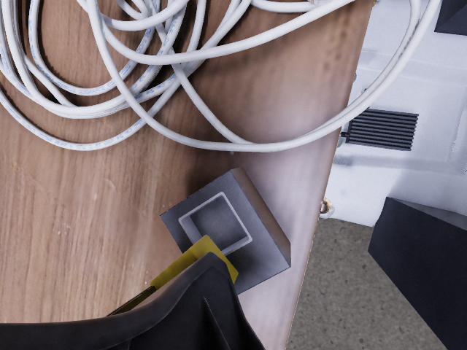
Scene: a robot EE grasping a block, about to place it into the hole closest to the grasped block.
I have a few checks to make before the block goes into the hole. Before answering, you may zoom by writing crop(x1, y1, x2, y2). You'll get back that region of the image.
crop(100, 150, 300, 350)
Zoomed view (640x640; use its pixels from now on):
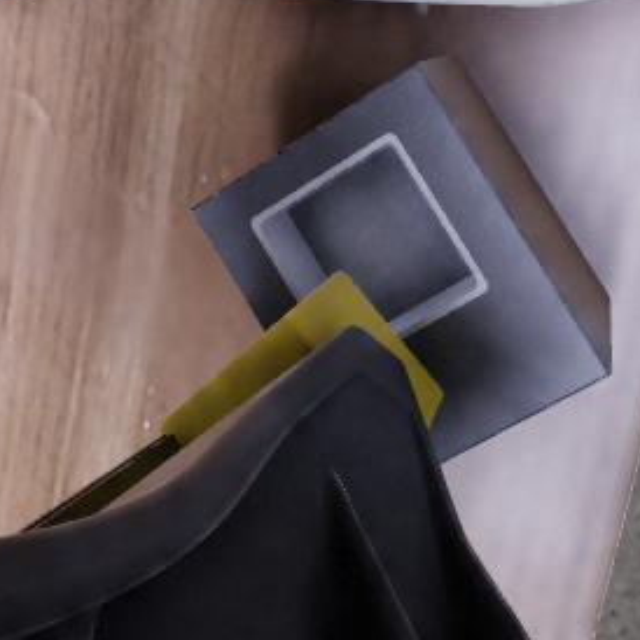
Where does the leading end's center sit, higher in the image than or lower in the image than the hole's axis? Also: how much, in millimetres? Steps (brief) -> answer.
Leading end at (337, 376), hole at (366, 254)
Gap along the axis ≈ 5.0 mm
Pushed straight in, it lands at (346, 364)
Its miss has a component of 111.6 px down in the image
Scale that way ≈ 6.04 px/mm
Offset = 111.6 / 6.04 = 18.5 mm
Answer: lower, 18.5 mm
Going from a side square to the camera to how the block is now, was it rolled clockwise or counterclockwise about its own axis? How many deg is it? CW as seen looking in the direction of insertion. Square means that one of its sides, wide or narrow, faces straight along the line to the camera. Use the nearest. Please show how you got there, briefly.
Across its leading end, its midline runs from (287, 314) to (388, 440)
Square to the camera, that would run from (278, 324) to (398, 430)
So it's rolled about 10° clockwise
Answer: clockwise, 10 deg
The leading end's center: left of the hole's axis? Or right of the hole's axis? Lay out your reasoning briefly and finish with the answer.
Leading end at (337, 376), hole at (366, 254)
Gap along the axis ≈ 5.0 mm
Pushed straight in, it lands at (346, 364)
Its miss has a component of 20.4 px left
Scale that way ≈ 5.96 px/mm
Offset = 20.4 / 5.96 = 3.4 mm
Answer: left
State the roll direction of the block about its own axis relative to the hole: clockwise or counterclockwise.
counterclockwise
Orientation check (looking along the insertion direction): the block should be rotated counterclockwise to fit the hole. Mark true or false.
False
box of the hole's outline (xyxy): [257, 140, 480, 364]
